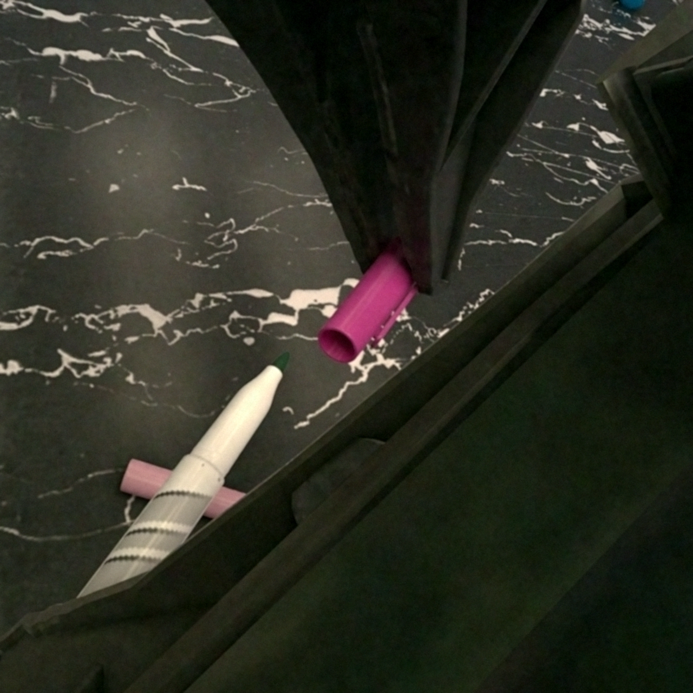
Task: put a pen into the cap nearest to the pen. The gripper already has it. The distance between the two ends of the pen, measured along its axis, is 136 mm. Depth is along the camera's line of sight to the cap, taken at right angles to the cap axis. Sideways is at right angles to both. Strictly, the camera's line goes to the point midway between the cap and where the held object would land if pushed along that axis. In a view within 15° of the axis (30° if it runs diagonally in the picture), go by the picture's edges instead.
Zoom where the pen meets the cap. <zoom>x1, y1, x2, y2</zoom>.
<zoom>190, 260, 420, 490</zoom>
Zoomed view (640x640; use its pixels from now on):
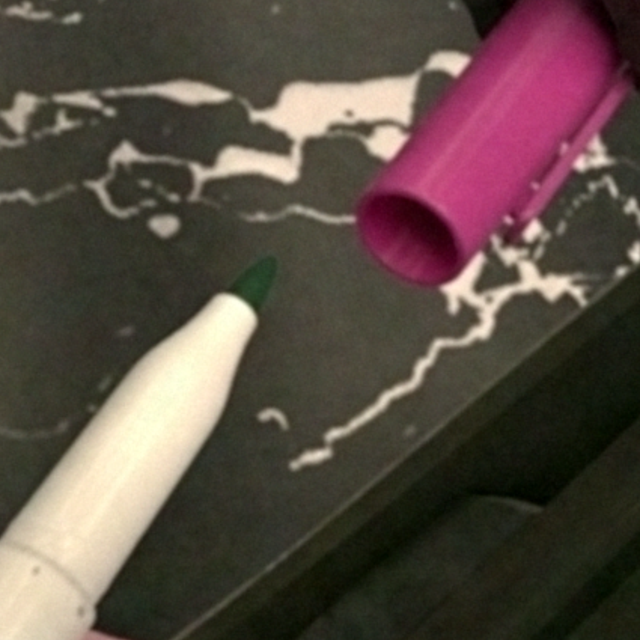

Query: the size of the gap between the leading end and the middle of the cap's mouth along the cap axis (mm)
4.6 mm

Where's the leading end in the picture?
(274, 256)

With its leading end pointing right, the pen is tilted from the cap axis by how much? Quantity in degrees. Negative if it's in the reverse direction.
-4

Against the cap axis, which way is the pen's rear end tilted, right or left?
Right

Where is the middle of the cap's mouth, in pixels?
(409, 238)

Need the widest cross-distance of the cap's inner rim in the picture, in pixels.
109 px

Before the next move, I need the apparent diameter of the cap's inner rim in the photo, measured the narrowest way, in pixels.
68 px

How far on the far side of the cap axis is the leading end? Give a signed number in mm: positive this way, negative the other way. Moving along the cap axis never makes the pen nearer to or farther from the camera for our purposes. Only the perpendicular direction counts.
7.8

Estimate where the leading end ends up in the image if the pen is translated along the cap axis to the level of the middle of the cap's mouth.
(302, 224)

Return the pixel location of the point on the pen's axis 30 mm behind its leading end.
(83, 521)

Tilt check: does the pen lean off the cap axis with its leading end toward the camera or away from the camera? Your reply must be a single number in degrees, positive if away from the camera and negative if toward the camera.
-2

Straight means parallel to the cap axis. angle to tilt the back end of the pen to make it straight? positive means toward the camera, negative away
+2°

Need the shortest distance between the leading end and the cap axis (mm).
11.1 mm
